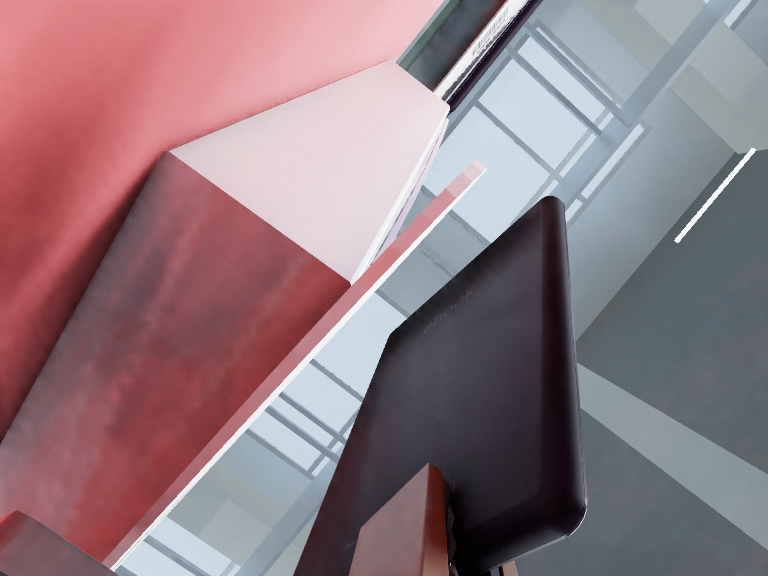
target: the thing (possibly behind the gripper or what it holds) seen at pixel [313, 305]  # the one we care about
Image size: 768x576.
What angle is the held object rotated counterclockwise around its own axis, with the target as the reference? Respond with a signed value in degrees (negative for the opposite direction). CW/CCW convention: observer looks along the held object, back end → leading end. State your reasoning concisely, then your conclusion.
Across its leading end, its midline runs from (343, 443) to (549, 284)
Matched to the target, that would run from (339, 453) to (548, 275)
So it's rolled about 6° counterclockwise
Answer: 6
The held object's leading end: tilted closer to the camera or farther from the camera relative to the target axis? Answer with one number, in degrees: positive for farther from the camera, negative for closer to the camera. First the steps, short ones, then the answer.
Leading end at (429, 376)
10 mm back along its center line: (450, 393)
If it were straight, that would be at (451, 393)
The difference has a component of 0.2 px farther from the camera
At about 1.01 px/mm, that's 0.2 / 1.01 = 0.2 mm
Its back end leans asin(0.2 / 10) = 1° that way, so its leading end points closer to the camera
Answer: -1
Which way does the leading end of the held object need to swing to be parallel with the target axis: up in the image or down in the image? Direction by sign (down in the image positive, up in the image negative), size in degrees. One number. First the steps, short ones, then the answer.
Leading end at (429, 376)
10 mm back along its center line: (450, 393)
If it were straight, that would be at (451, 393)
The difference has a component of 0.1 px down in the image
At about 2.79 px/mm, that's 0.1 / 2.79 = 0.0 mm
Its back end leans asin(0.0 / 10) = 0° that way
Answer: 0
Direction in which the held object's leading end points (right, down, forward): [-0.76, -0.62, -0.17]
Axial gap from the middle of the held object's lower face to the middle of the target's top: 48.5 mm
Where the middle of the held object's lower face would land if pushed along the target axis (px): (323, 292)
